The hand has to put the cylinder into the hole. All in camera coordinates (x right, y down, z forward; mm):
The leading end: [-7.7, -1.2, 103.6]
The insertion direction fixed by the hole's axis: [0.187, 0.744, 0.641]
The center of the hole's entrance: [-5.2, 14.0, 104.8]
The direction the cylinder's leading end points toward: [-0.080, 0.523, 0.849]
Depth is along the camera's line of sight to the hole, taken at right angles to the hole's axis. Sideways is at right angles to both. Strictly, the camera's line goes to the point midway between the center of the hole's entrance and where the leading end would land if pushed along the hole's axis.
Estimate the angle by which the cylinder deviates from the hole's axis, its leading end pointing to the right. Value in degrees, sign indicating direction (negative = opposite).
-10
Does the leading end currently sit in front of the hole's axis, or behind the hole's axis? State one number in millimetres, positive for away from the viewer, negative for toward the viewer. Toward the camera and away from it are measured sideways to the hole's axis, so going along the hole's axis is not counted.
+8.8
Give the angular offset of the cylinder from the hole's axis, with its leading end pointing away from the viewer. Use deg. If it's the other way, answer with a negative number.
+21
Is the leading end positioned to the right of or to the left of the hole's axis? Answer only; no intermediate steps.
right
